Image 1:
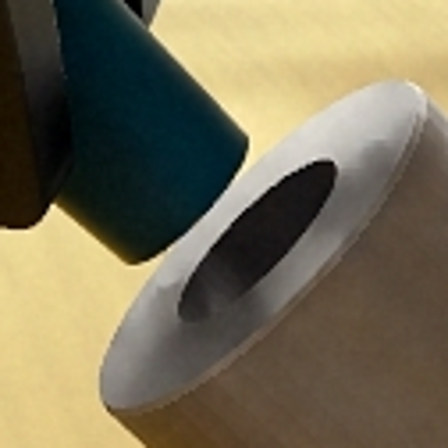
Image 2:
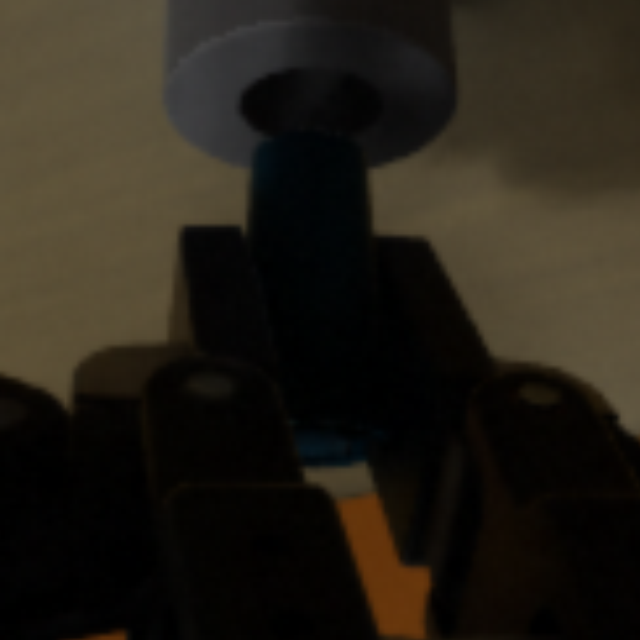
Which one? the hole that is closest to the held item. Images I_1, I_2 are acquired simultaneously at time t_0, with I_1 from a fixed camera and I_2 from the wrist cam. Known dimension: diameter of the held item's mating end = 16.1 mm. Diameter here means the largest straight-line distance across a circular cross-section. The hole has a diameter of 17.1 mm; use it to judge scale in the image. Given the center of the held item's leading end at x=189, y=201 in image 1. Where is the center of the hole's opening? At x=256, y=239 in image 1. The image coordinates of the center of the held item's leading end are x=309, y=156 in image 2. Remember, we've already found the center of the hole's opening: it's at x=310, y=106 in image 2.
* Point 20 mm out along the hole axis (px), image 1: x=76, y=64
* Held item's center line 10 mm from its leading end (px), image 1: x=98, y=115
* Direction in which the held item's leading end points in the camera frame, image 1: [0.67, 0.68, 0.30]
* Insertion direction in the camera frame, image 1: [0.65, 0.69, 0.32]
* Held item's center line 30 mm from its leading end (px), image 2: x=309, y=399
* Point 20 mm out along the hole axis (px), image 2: x=314, y=259
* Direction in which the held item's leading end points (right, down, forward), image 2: [0.07, -0.94, 0.34]
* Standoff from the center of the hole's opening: 5.7 mm
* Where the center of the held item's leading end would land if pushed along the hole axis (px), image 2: x=308, y=115
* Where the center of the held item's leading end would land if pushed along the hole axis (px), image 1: x=239, y=250
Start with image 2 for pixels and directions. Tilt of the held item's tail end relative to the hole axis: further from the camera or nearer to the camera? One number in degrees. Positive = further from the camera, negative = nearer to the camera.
1.2
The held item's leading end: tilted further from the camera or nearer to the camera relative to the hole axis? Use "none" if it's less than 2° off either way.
none
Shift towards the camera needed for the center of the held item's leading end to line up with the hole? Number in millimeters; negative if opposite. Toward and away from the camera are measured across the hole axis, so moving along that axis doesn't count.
2.0
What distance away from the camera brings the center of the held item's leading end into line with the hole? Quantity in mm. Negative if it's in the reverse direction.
-2.0
